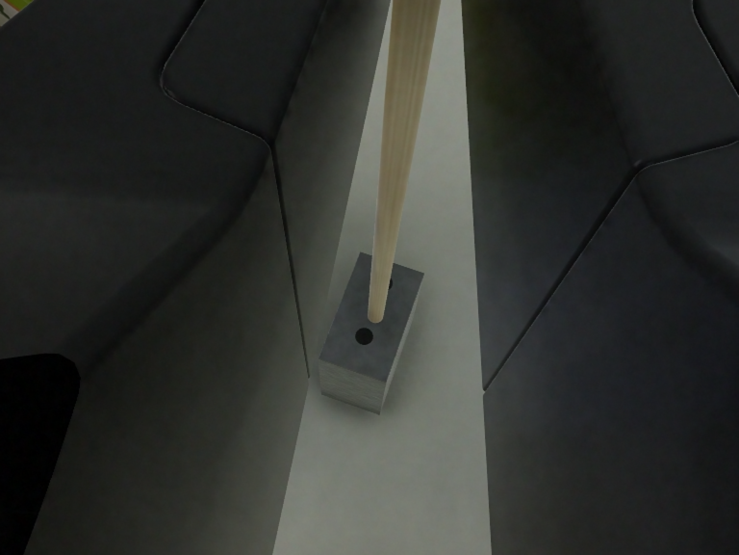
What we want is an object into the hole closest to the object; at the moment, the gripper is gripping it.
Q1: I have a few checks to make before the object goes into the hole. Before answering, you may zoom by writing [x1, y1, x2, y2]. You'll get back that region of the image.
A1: [340, 250, 440, 350]
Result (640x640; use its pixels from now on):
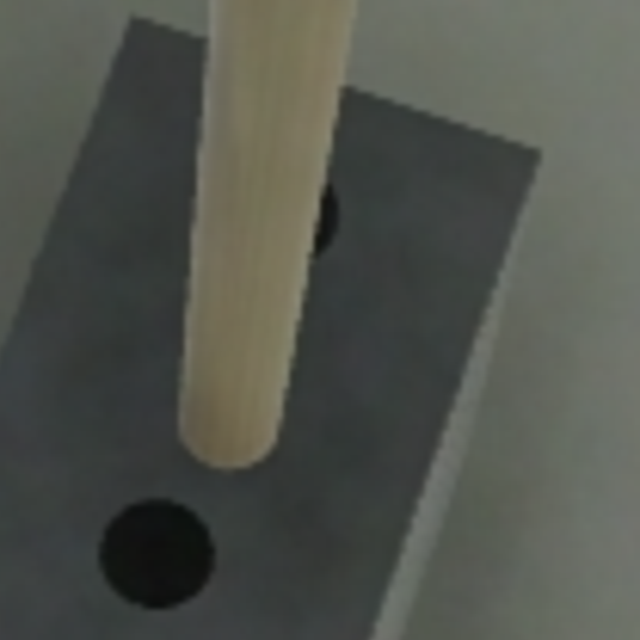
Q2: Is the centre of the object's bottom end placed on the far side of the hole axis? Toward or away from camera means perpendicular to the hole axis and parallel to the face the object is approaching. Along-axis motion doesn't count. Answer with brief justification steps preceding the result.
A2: Bottom at [228, 423], hole at [156, 554]
Gap along the axis ≈ 9.1 mm
Pushed straight in, it lands at [221, 485]
Its miss has a component of 74.9 px away from the camera
Scale that way ≈ 18.44 px/mm
Offset = 74.9 / 18.44 = 4.1 mm
Answer: Yes
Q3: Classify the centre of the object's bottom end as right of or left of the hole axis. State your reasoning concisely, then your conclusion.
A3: Bottom at [228, 423], hole at [156, 554]
Gap along the axis ≈ 9.1 mm
Pushed straight in, it lands at [221, 485]
Its miss has a component of 56.6 px right
Scale that way ≈ 19.49 px/mm
Offset = 56.6 / 19.49 = 2.9 mm
Answer: Right
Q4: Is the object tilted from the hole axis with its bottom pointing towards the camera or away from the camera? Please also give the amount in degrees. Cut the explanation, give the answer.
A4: 6° away
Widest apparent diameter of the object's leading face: 101 px
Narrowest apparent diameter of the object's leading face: 97 px
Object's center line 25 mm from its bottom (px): [246, 284]
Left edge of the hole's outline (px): [99, 548]
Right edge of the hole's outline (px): [214, 560]
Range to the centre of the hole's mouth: 24.9 cm
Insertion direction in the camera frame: [-0.03, 0.39, 0.92]
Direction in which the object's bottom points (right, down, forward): [-0.03, 0.30, 0.95]
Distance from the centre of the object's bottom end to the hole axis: 5.0 mm
